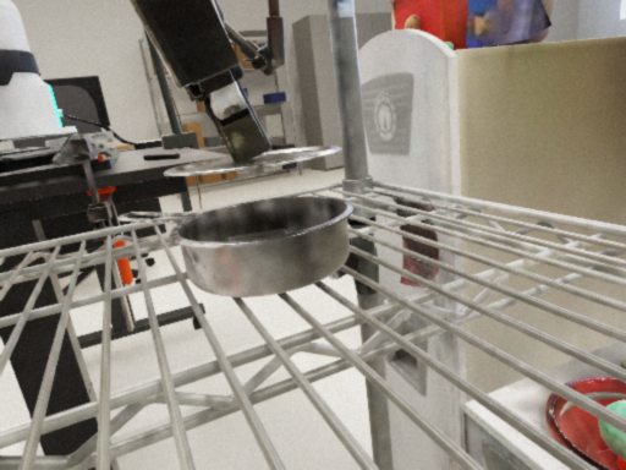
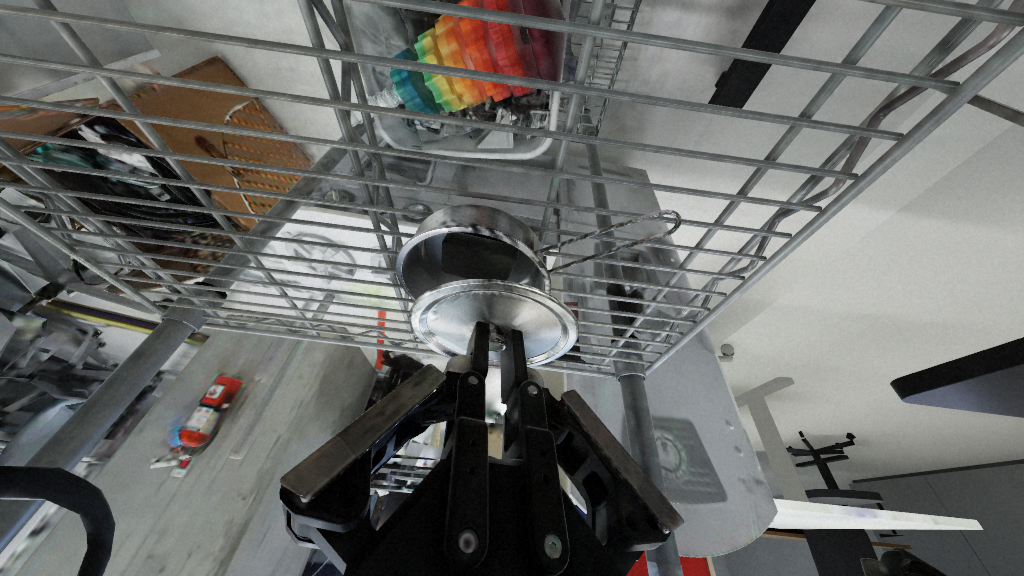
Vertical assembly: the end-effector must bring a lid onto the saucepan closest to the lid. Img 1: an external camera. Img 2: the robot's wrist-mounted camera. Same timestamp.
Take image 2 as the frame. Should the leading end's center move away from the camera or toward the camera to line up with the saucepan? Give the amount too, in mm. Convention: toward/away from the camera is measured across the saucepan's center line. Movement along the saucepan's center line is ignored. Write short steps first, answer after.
Image 2: leading end at x=494, y=331, saucepan at x=473, y=287
Image 1: leading end at x=255, y=162, saucepan at x=262, y=215
Let g be the gap along the axis, d the offset away from image 2's camera, and s the offset to the right in image 2
s ≈ 17.2 mm
In image 2 it looks 23.2 mm out along the axis: 0.79 g + 0.61 d - 0.03 s = 23.2
In image 1 it looks 0.3 mm across the axis (right is positive): 0.98 d - 0.21 s = 0.3
Solving: g = 26.9 mm, d = 4.0 mm
Answer: toward, 4.0 mm

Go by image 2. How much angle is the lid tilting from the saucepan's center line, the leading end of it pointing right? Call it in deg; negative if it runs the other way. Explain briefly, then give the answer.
Leading end at x=494, y=331
10 mm back along its center line: x=492, y=345
If it were straight, that would be at x=492, y=345
The difference has a component of 0.4 px right
At about 1.71 px/mm, that's 0.4 / 1.71 = 0.2 mm
Its back end leans asin(0.2 / 10) = 1° that way, so its leading end points left
Answer: -1
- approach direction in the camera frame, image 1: [0.12, 0.95, 0.28]
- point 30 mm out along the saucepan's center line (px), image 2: x=465, y=327
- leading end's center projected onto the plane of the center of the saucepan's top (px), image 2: x=499, y=295
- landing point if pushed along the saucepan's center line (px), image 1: x=262, y=208
